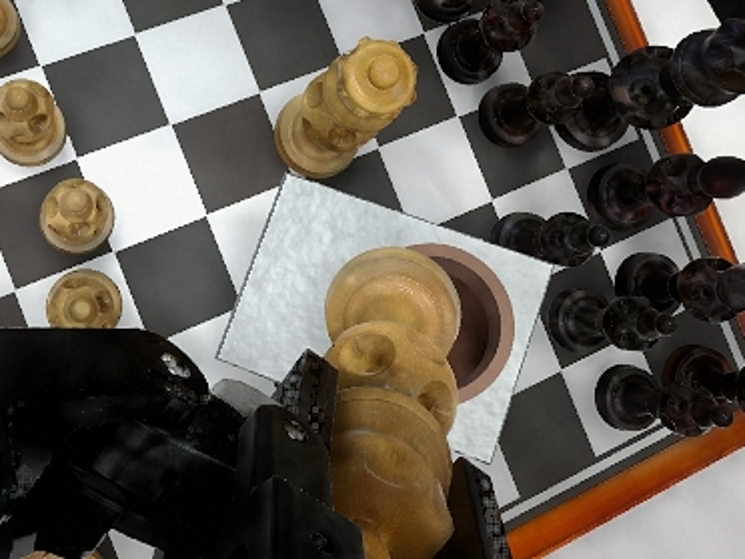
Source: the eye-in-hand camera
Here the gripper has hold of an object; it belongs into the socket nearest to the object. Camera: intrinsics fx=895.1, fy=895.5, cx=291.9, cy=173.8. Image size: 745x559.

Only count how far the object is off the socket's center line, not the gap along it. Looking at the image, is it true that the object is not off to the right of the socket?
Yes

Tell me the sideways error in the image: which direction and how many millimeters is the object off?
Left, 11.7 mm

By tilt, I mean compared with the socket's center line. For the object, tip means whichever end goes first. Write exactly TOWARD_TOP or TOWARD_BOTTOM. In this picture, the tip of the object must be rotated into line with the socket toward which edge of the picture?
TOWARD_BOTTOM

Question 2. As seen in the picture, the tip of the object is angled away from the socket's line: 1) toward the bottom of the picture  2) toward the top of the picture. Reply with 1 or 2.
2

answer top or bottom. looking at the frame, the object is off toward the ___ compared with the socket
top

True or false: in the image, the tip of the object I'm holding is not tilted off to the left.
True
